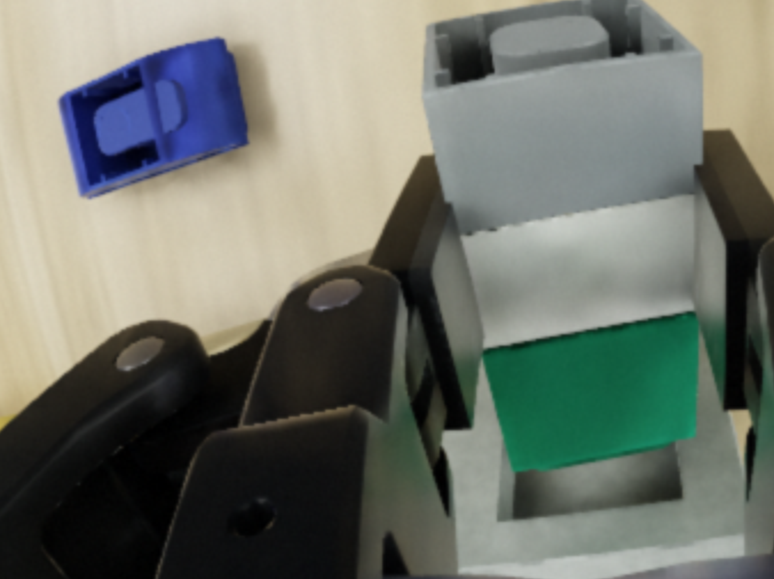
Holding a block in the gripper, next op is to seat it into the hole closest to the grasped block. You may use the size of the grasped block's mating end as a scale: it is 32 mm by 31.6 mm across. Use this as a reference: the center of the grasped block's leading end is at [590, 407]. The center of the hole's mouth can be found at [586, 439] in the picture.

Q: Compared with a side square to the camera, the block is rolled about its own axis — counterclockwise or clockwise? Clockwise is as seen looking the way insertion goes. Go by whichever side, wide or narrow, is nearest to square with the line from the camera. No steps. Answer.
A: counterclockwise
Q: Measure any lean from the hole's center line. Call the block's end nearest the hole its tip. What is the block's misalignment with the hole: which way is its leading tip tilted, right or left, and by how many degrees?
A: Left, 5 degrees
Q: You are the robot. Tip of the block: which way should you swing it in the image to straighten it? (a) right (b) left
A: a
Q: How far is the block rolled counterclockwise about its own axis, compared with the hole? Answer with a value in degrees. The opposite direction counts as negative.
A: 9
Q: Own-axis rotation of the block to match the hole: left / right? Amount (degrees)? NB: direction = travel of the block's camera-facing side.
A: left, 9°
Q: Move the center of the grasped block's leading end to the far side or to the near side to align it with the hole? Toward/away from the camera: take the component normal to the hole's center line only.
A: far side
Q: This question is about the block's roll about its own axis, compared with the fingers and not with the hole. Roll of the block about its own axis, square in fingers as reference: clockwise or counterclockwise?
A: counterclockwise
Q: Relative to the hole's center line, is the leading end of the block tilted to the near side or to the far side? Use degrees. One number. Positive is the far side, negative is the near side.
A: 1
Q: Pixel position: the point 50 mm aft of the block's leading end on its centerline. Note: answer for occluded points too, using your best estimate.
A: [563, 167]
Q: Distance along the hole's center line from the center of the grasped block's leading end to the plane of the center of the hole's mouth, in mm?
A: 10.9 mm
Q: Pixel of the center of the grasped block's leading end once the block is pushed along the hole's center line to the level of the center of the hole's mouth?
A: [599, 444]
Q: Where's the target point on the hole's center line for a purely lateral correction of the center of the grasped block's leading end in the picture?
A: [577, 402]
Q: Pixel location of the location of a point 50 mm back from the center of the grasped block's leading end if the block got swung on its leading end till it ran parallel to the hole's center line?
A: [530, 171]
